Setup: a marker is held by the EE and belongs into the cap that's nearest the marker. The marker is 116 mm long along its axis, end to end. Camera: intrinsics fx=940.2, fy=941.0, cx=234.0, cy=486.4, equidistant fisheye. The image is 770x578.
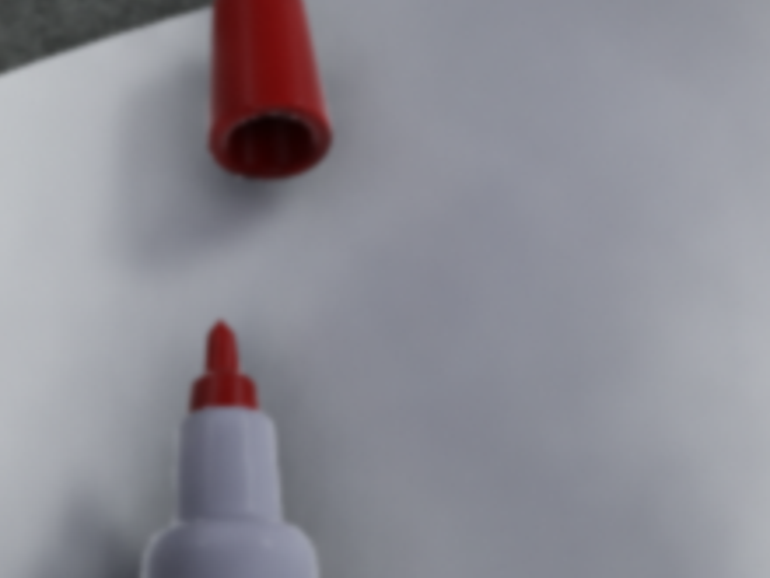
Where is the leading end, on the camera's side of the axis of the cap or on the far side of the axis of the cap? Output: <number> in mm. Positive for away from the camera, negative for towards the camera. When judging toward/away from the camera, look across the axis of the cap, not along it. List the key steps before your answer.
Leading end at (220, 318), cap at (270, 146)
Gap along the axis ≈ 28.3 mm
Pushed straight in, it lands at (211, 116)
Its miss has a component of 33.3 px towards the camera
Scale that way ≈ 4.95 px/mm
Offset = 33.3 / 4.95 = 6.7 mm
Answer: -6.7

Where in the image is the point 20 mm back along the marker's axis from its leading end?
(226, 496)

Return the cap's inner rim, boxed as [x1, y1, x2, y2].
[225, 118, 316, 173]

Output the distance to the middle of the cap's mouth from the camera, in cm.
12.3 cm

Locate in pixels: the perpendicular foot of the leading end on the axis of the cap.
(286, 342)
